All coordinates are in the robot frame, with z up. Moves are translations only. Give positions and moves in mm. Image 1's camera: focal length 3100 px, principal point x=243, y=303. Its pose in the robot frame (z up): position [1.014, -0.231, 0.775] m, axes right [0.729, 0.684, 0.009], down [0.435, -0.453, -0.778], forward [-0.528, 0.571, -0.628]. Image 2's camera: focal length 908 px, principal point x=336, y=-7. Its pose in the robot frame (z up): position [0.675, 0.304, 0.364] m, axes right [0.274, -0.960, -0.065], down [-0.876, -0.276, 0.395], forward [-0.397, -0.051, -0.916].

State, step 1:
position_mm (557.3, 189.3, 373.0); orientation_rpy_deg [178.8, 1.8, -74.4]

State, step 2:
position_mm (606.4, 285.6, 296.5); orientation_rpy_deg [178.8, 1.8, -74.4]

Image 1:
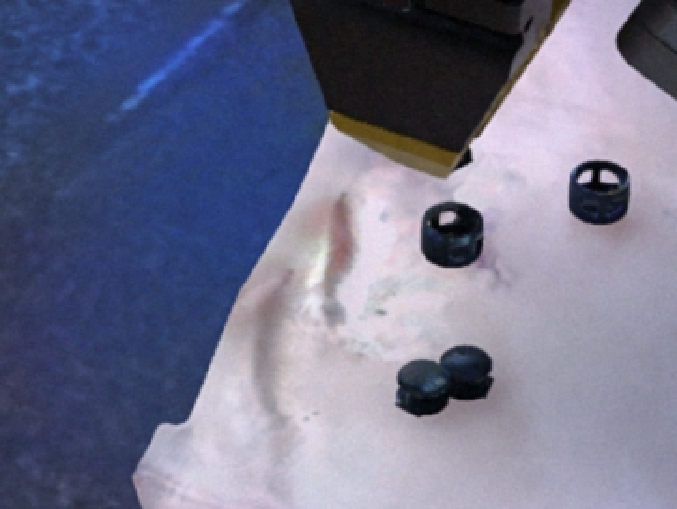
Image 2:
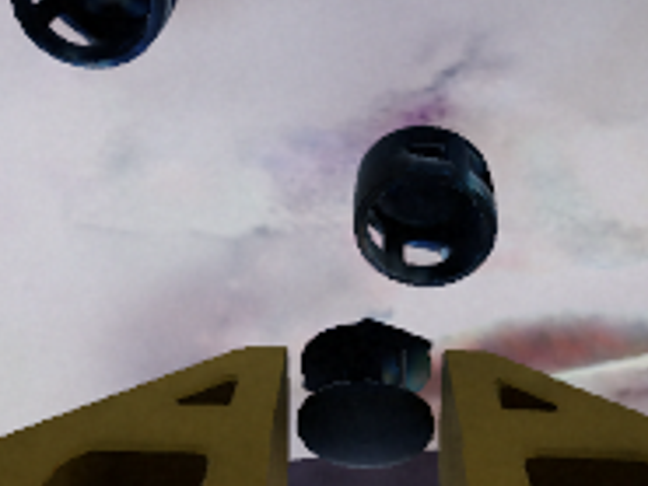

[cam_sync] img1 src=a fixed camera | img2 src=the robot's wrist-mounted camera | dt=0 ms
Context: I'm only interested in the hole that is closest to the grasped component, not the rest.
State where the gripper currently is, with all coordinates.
(606.4, 285.6, 296.5)
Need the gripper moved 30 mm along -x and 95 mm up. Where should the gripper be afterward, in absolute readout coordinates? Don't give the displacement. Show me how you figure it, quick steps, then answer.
Now at (606.4, 285.6, 296.5)
Move by (-30.0, 0.0, 95.0)
x: 606.4 - 30.0 = 576.4
y: 285.6 + 0.0 = 285.6
z: 296.5 + 95.0 = 391.5
Final answer: (576.4, 285.6, 391.5)
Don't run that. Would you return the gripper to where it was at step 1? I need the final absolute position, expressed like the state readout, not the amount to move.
(557.3, 189.3, 373.0)
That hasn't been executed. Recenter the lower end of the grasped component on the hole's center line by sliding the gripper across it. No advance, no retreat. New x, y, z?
(612.9, 281.1, 296.5)
